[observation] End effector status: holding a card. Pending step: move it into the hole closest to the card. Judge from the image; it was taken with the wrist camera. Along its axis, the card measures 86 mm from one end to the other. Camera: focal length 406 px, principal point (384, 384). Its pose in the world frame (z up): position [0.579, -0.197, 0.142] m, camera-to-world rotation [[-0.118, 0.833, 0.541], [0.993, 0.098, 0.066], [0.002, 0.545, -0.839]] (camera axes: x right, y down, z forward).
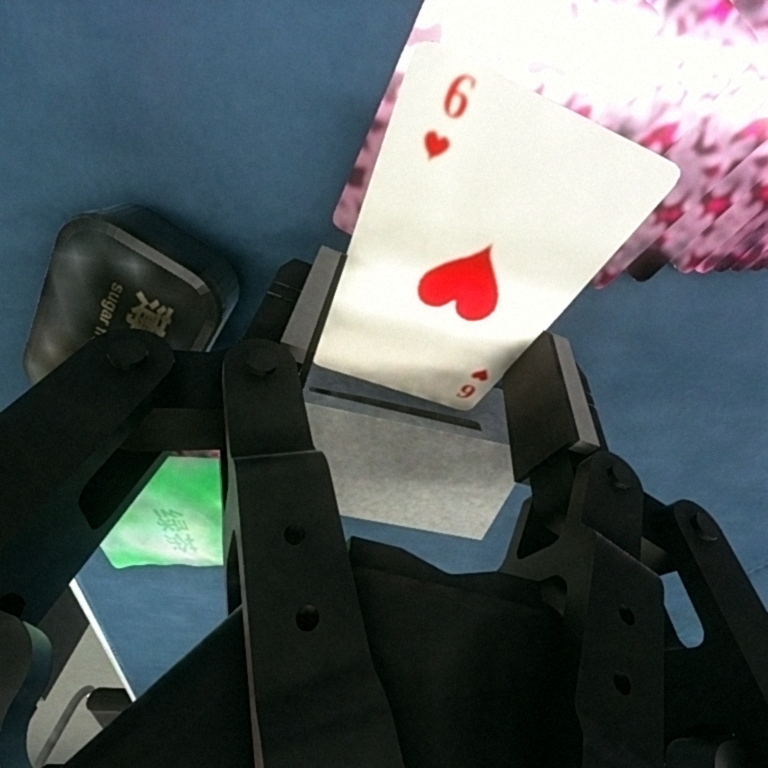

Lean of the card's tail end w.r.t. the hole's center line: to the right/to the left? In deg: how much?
right, 9.4 degrees

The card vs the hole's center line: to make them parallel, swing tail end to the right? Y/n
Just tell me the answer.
no

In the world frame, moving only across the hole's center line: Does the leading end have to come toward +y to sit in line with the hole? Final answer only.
yes

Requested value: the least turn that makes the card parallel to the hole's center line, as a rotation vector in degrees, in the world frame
[-2, -16, 6]

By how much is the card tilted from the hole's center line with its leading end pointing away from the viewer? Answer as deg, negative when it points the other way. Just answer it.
15.1

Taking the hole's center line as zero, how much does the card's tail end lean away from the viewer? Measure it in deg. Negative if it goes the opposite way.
-15.1

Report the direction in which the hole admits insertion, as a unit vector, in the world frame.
[0.99, -0.13, 0.00]

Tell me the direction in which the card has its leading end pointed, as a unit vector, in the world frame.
[0.93, -0.23, -0.28]

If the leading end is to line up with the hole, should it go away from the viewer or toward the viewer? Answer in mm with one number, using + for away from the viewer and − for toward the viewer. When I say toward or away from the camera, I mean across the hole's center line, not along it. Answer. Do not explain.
-0.2
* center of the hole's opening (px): (396, 407)
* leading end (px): (392, 388)
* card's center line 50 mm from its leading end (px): (464, 268)
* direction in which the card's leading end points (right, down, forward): [-0.34, 0.60, 0.73]
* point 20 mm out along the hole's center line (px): (413, 357)
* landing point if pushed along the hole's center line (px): (387, 403)
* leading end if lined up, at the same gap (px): (401, 391)
